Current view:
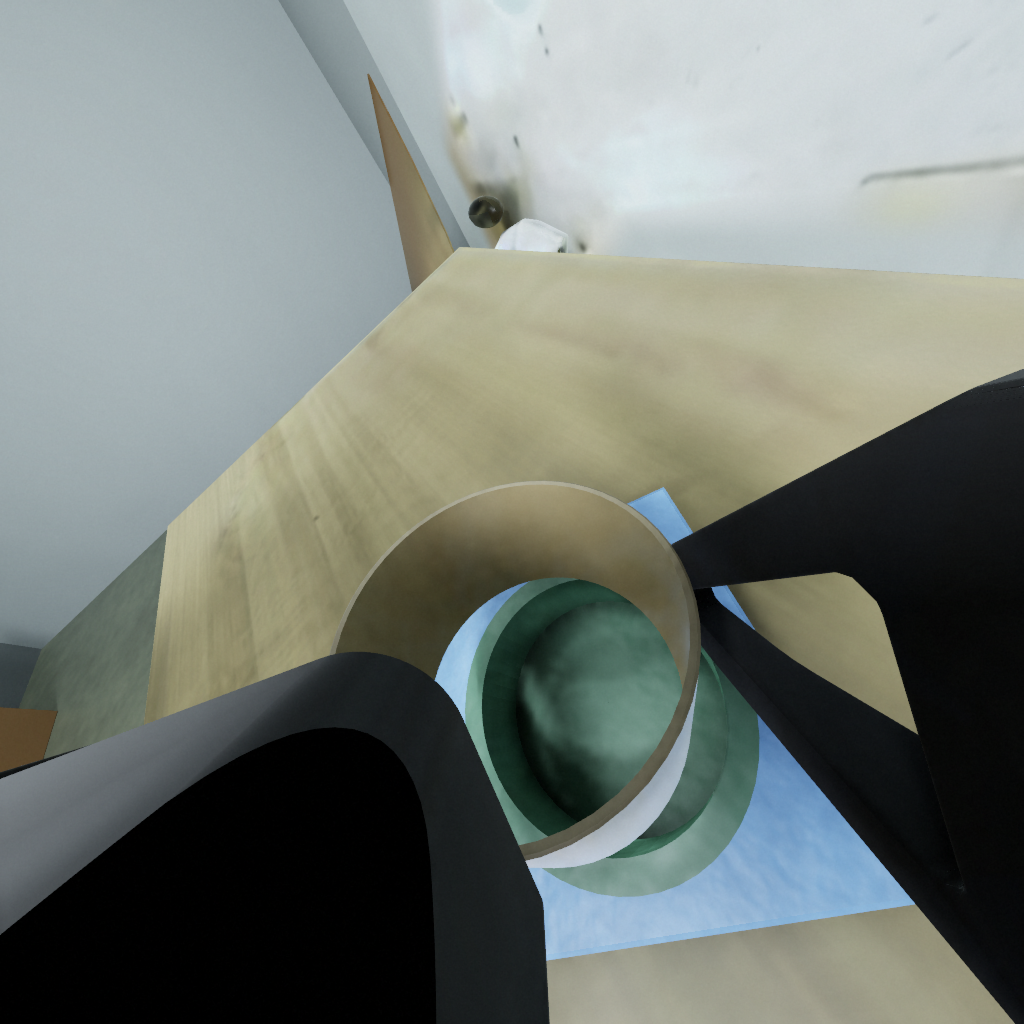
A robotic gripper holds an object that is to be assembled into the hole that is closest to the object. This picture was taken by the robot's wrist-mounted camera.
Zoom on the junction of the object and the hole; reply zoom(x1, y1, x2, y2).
zoom(370, 470, 830, 930)
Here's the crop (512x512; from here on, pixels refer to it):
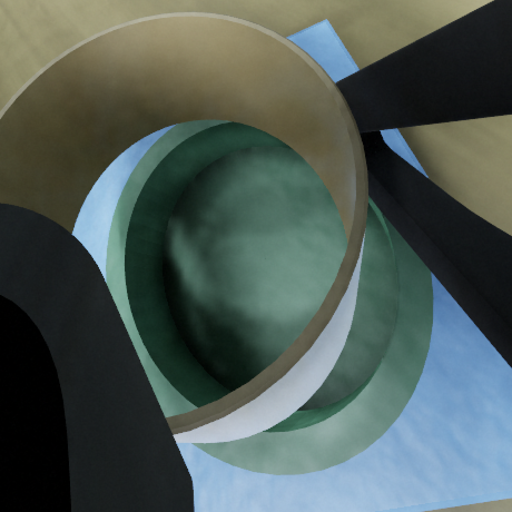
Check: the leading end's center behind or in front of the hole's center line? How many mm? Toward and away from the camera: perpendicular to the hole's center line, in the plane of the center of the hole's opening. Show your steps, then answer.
Leading end at (195, 239), hole at (241, 248)
Gap along the axis ≈ 17.9 mm
Pushed straight in, it lands at (217, 247)
Its miss has a component of 23.7 px away from the viewer
Scale that way ≈ 3.28 px/mm
Offset = 23.7 / 3.28 = 7.2 mm
Final answer: Behind, 7.2 mm
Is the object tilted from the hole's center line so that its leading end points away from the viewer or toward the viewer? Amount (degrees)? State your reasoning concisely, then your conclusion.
Leading end at (195, 239)
30 mm back along its center line: (163, 193)
If it were straight, that would be at (143, 221)
The difference has a component of 8.4 px toward the viewer
At about 3.98 px/mm, that's 8.4 / 3.98 = 2.1 mm
Its rear end leans asin(2.1 / 30) = 4° that way, so its leading end points away from the viewer
Final answer: Away, 4°
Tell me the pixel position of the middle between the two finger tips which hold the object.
(164, 180)
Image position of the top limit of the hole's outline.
(272, 122)
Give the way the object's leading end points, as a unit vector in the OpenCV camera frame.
[0.30, 0.67, 0.68]
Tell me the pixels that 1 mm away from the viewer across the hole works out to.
3.4
